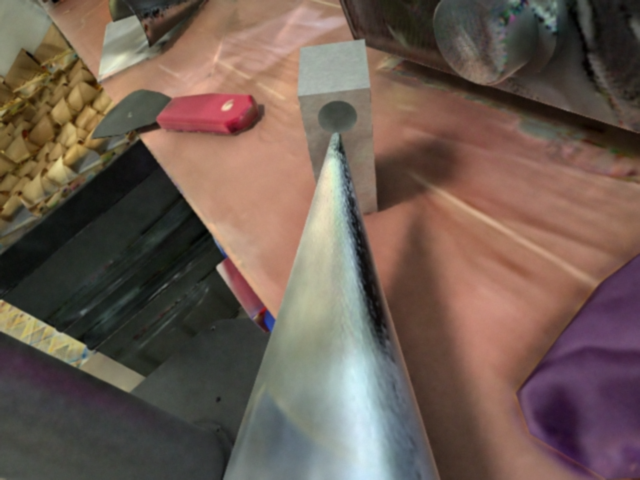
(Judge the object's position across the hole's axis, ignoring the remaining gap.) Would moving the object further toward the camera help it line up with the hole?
Yes
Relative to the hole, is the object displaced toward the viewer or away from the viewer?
Away from the viewer
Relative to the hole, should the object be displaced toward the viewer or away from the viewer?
Toward the viewer
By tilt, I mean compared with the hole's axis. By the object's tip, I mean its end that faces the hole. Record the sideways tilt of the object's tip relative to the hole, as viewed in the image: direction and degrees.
Right, 2°
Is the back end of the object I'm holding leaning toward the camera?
No.
